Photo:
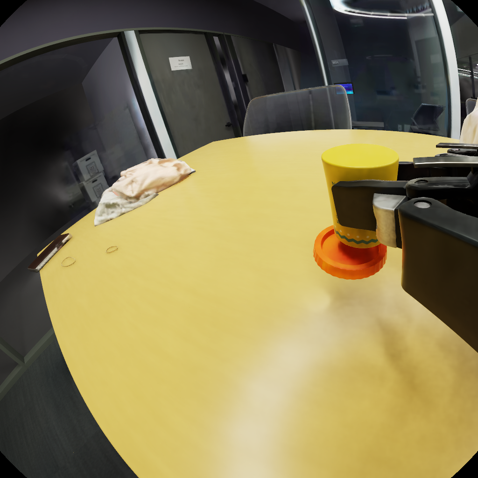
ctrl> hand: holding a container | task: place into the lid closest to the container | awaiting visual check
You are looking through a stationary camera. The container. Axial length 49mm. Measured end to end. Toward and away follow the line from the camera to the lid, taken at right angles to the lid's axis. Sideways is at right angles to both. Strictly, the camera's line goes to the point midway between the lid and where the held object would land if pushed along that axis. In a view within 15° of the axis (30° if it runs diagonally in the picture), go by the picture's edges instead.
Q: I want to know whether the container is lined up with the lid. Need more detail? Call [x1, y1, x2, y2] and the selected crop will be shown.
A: [280, 130, 450, 300]
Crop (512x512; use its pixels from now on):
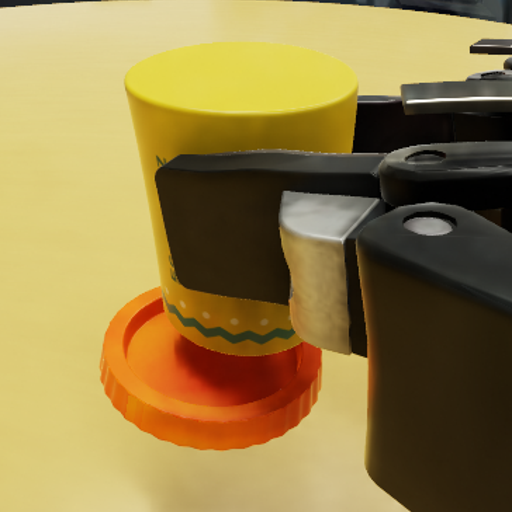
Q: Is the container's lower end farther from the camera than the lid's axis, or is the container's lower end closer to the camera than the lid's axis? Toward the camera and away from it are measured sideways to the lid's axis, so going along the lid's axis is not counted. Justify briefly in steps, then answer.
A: Bottom at (243, 302), lid at (213, 340)
Gap along the axis ≈ 7.6 mm
Pushed straight in, it lands at (240, 332)
Its miss has a component of 11.0 px farther from the camera
Scale that way ≈ 2.9 px/mm
Offset = 11.0 / 2.9 = 3.8 mm
=> Farther
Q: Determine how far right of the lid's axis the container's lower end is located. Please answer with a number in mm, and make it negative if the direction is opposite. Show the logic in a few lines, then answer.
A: Bottom at (243, 302), lid at (213, 340)
Gap along the axis ≈ 7.6 mm
Pushed straight in, it lands at (240, 332)
Its miss has a component of 26.8 px right
Scale that way ≈ 4.54 px/mm
Offset = 26.8 / 4.54 = 5.9 mm
=> 5.9
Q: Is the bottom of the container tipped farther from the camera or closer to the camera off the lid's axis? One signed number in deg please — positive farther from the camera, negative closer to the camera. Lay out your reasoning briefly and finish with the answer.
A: If it were straight, the container would be seen about 55° from end-on
It's seen about 54° from end-on
Its rear end leans 55 - 54 = 1° closer to the camera, so its bottom points farther from the camera
=> 1
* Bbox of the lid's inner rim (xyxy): [123, 288, 302, 405]
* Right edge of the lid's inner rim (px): (302, 348)
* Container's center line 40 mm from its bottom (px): (243, 119)
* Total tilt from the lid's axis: 2 deg
